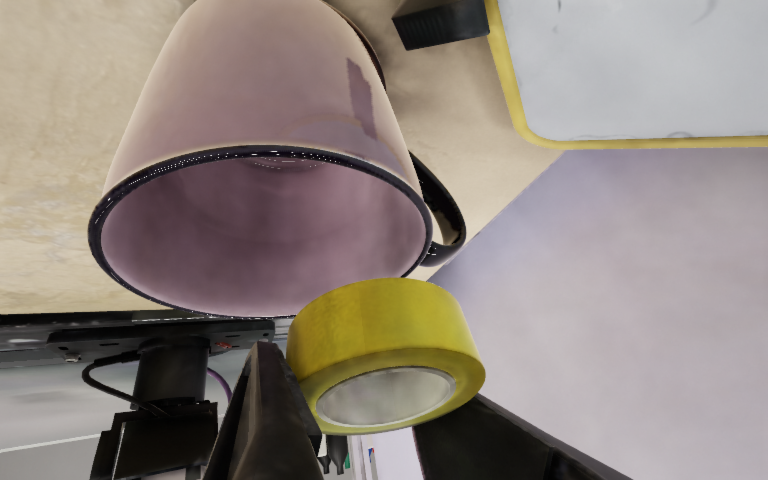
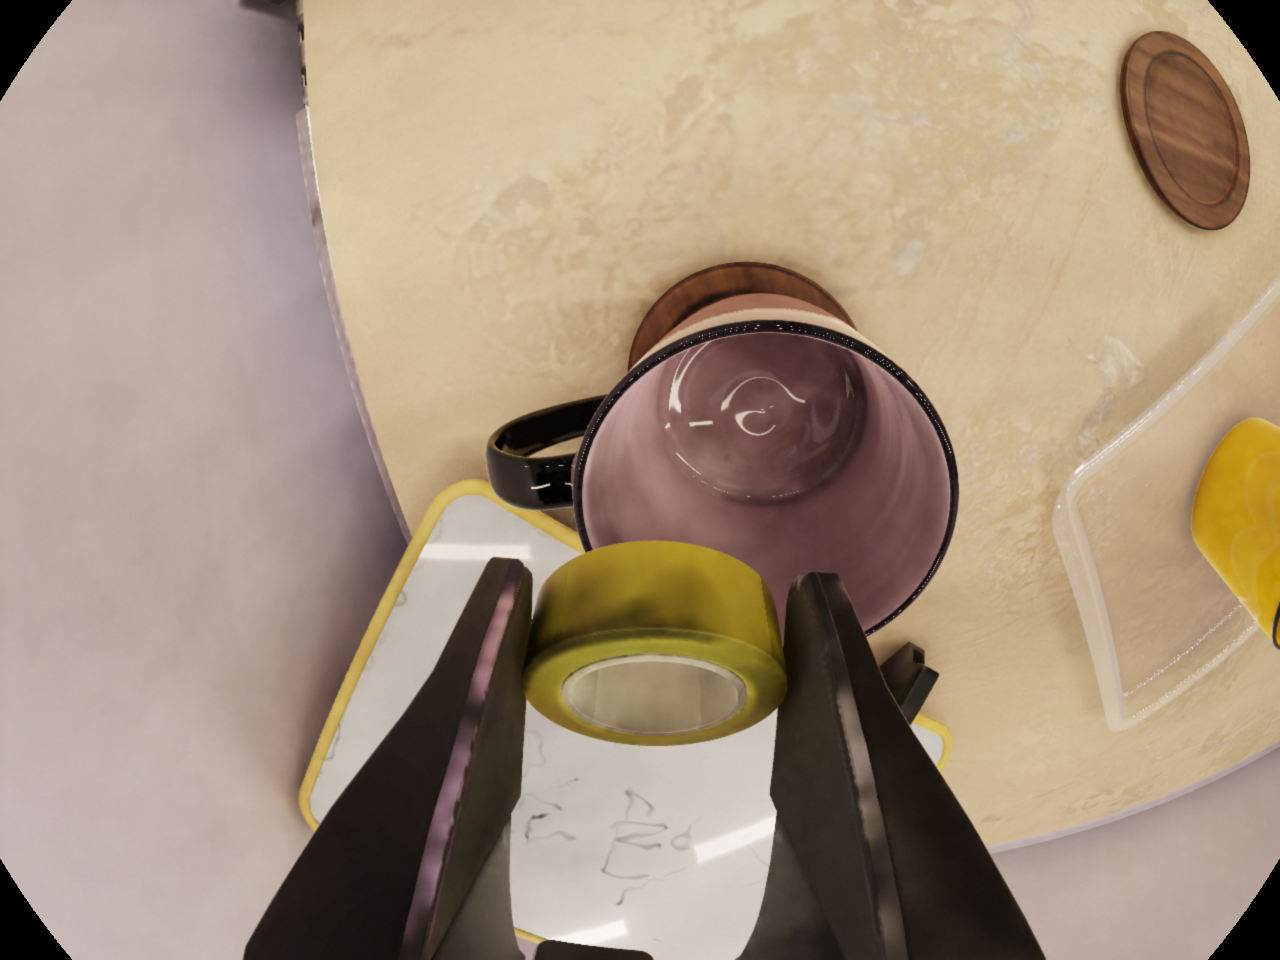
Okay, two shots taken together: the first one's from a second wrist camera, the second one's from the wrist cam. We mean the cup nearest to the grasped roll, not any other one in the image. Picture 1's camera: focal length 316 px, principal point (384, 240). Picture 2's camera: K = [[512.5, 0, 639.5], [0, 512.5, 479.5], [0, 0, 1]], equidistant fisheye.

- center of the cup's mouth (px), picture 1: (287, 262)
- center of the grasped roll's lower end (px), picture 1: (377, 333)
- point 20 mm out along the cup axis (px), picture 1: (290, 327)
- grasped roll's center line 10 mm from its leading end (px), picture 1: (382, 369)
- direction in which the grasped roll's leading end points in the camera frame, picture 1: [-0.15, -0.67, 0.72]
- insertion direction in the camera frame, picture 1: [-0.19, -0.84, 0.51]
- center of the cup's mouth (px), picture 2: (767, 523)
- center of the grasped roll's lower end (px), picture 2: (655, 621)
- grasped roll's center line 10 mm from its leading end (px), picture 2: (654, 665)
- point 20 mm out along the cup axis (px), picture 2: (768, 577)
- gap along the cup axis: 25.4 mm
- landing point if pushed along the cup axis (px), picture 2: (674, 549)
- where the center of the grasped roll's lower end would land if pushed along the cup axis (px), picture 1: (363, 253)

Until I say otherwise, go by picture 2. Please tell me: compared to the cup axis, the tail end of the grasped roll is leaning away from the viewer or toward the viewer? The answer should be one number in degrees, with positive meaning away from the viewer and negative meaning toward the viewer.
12

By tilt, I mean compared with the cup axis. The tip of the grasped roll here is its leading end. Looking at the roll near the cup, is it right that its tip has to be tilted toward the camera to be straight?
No

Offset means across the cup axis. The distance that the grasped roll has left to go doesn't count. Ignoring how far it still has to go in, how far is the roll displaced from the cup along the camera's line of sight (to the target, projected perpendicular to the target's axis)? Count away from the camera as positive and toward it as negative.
+10.1 mm

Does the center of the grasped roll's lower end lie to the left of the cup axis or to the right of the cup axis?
left

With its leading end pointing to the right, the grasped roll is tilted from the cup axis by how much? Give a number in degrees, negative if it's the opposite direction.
-10
